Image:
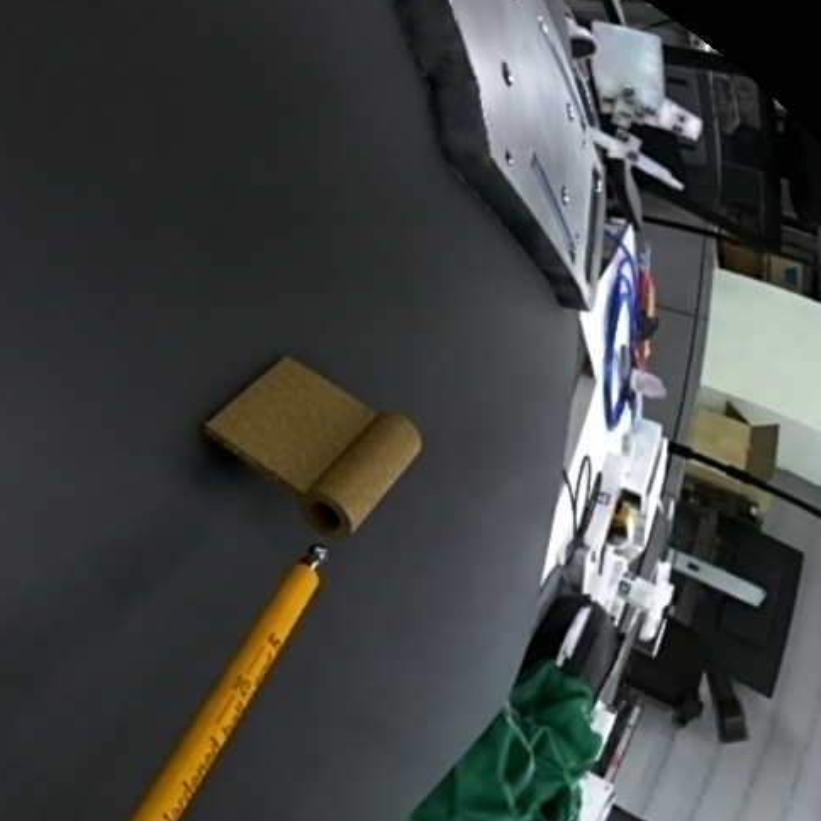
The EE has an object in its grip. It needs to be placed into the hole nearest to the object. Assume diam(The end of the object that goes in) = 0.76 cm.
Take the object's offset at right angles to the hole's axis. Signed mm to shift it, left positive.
4 mm
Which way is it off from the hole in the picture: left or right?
Right
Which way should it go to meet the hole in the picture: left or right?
Left
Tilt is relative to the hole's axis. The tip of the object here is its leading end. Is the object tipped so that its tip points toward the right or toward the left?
Its tip points toward the left.
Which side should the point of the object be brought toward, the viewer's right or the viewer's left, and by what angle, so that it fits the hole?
The viewer's right, 5°
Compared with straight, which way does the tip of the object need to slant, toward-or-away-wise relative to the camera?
Toward the camera
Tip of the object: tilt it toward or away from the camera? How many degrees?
Toward, 13°
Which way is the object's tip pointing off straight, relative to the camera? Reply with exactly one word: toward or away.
away
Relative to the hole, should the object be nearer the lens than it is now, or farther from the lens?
Nearer
